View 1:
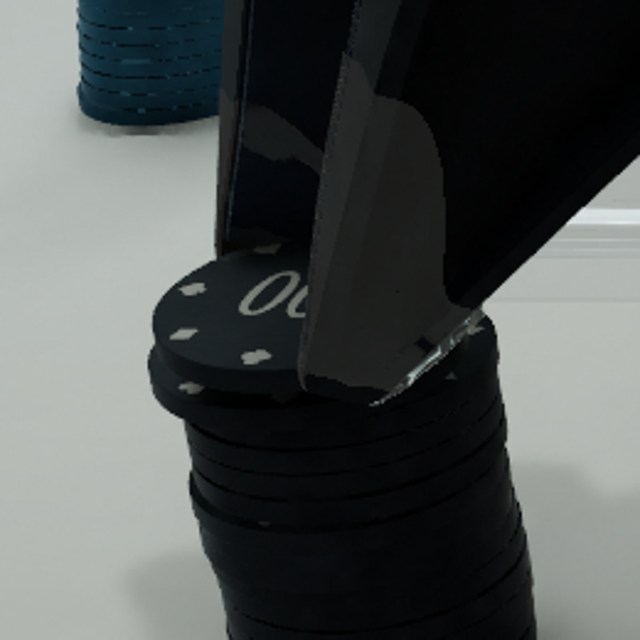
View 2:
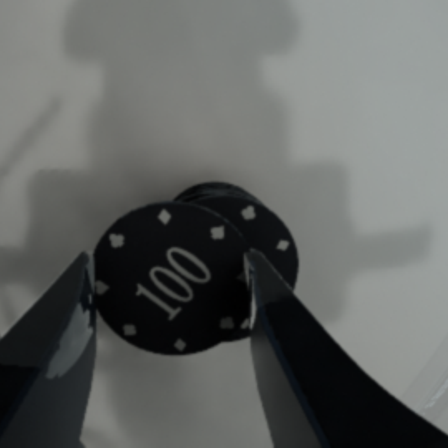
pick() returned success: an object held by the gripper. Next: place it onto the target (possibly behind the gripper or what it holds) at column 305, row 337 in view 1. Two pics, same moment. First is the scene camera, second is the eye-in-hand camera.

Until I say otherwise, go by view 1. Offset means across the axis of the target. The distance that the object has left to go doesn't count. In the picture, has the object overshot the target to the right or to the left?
It has overshot to the right.
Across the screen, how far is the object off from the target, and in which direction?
2.0 mm to the right
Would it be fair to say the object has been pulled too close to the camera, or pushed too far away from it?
pulled
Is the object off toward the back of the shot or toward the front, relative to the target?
Toward the front
